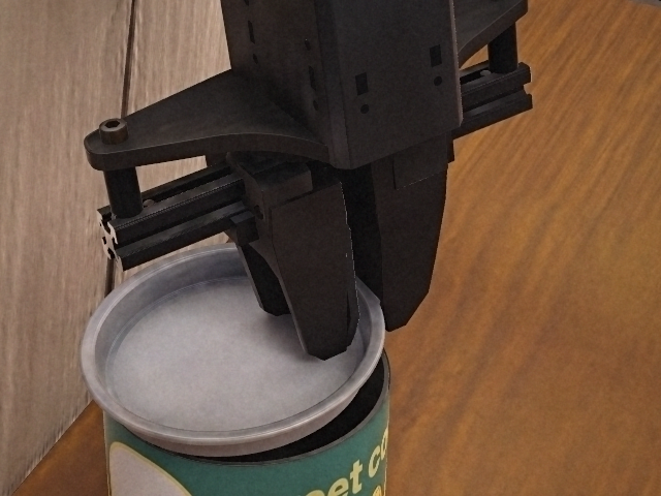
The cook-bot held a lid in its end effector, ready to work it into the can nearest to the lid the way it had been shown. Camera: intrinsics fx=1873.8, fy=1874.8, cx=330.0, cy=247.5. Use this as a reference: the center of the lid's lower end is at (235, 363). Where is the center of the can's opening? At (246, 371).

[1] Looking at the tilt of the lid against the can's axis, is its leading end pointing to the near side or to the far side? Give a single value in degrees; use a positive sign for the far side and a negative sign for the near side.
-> 2

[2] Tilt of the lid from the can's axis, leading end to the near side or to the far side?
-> Far side

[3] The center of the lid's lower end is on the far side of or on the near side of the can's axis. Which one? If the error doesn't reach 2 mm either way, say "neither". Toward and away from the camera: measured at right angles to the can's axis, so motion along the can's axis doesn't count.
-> Near side

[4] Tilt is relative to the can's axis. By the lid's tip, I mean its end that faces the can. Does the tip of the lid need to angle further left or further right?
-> Further left

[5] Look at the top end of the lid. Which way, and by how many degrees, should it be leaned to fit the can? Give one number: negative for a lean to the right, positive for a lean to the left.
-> -6°
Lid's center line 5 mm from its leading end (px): (233, 346)
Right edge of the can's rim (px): (384, 369)
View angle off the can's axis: 51°
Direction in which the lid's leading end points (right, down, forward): [0.08, 0.79, 0.61]
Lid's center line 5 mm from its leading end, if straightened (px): (235, 346)
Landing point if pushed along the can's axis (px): (236, 383)
